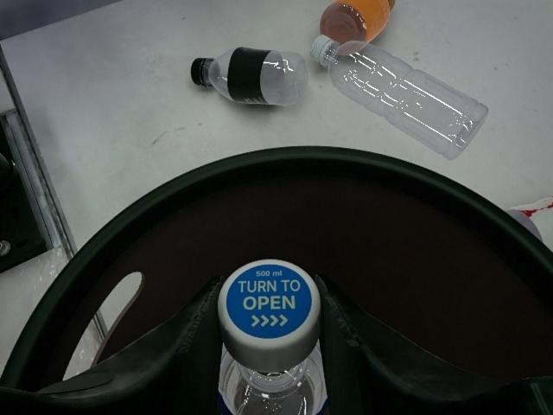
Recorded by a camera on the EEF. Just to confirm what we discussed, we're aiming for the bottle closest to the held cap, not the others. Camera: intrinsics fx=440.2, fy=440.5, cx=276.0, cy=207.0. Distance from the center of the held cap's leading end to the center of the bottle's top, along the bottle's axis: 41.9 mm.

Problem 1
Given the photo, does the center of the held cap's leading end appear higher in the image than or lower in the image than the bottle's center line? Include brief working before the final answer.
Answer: Lower end at [270, 324], bottle at [272, 347]
Gap along the axis ≈ 41.9 mm
Pushed straight on, it lands at [272, 353]
Its miss has a component of 5.8 px toward the bottom of the picture
Scale that way ≈ 2.59 px/mm
Offset = 5.8 / 2.59 = 2.2 mm
Answer: lower
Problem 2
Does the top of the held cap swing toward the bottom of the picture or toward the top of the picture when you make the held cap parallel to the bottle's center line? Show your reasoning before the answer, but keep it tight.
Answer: Lower end at [270, 324]
10 mm back along its center line: [269, 307]
If it were straight, that would be at [269, 315]
The difference has a component of 7.8 px toward the top of the picture
At about 3.33 px/mm, that's 7.8 / 3.33 = 2.3 mm
Its top leans asin(2.3 / 10) = 13° that way, so its lower end points toward the bottom of the picture
Answer: down
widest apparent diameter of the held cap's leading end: 99 px
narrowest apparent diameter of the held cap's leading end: 90 px
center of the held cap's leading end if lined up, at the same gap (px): [270, 317]
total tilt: 14°
